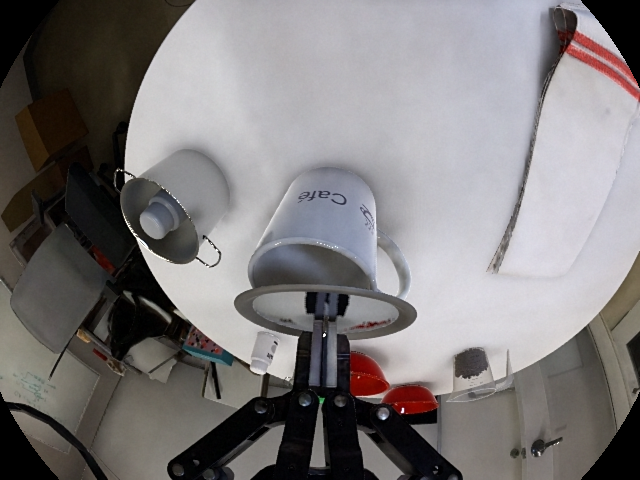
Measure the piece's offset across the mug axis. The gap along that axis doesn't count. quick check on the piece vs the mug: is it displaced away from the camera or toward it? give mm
toward the camera, 5.4 mm

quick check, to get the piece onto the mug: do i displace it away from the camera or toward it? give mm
away from the camera, 5.4 mm

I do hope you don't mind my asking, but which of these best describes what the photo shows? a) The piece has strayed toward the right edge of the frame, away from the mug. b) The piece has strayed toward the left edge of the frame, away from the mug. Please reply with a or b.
a

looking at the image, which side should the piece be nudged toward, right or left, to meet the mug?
left

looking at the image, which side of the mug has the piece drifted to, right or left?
right

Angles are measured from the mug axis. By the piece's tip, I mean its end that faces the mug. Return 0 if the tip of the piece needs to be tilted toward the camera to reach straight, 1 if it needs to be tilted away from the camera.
1

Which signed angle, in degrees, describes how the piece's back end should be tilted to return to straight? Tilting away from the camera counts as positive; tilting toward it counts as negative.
-14.8°

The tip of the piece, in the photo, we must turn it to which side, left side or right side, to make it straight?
right
